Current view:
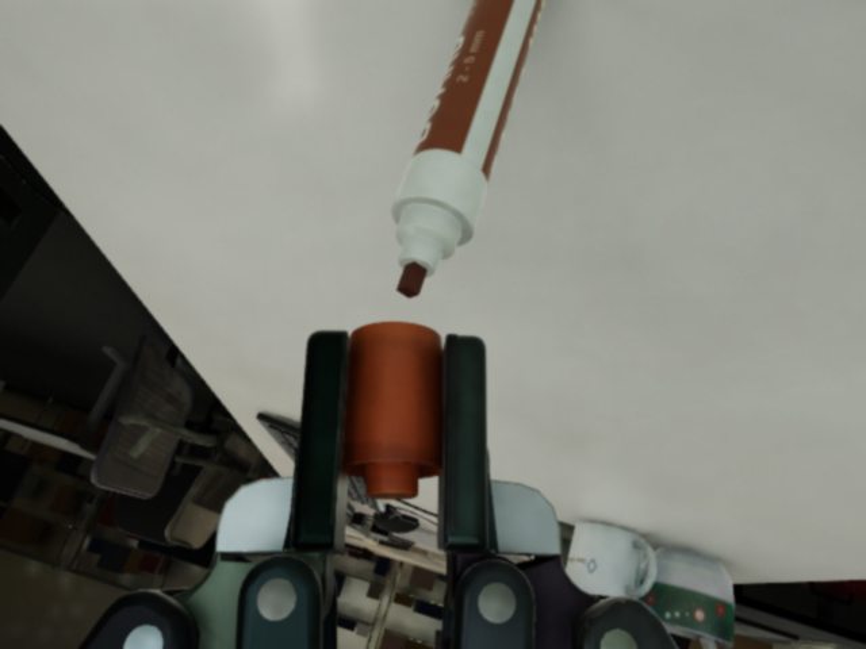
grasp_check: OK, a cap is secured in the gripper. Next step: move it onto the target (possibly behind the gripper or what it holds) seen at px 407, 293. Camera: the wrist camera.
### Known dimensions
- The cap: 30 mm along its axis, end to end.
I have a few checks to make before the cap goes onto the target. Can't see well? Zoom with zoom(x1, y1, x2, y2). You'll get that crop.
zoom(260, 210, 560, 510)
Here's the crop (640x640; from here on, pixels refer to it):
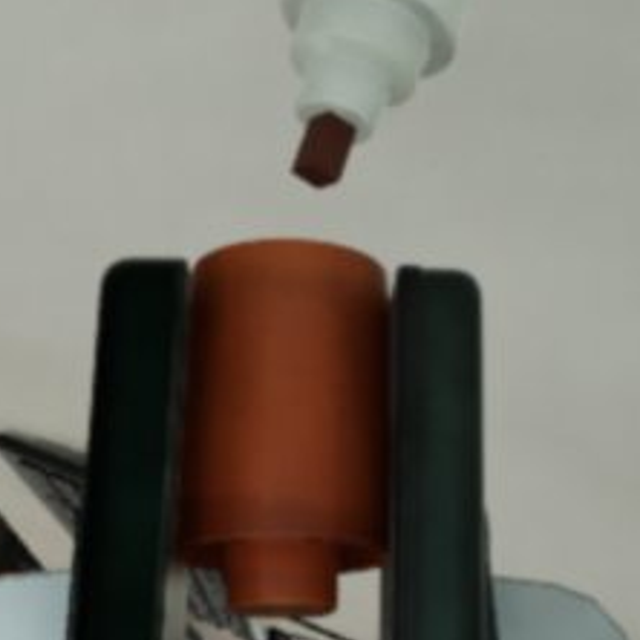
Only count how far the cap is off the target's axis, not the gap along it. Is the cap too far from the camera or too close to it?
Too far from the camera, by 3.6 mm.
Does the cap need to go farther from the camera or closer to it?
Closer to the camera, by 3.6 mm.
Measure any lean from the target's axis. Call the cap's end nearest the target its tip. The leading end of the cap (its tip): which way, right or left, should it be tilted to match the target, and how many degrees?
Right, 16°
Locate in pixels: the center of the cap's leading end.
(289, 275)
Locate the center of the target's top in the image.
(314, 178)
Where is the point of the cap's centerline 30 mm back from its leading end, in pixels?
(281, 610)
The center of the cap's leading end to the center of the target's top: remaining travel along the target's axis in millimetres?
8.5 mm
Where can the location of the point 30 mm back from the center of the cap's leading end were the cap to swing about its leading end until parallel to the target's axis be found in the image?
(179, 593)
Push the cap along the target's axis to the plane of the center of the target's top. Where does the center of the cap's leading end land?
(317, 196)
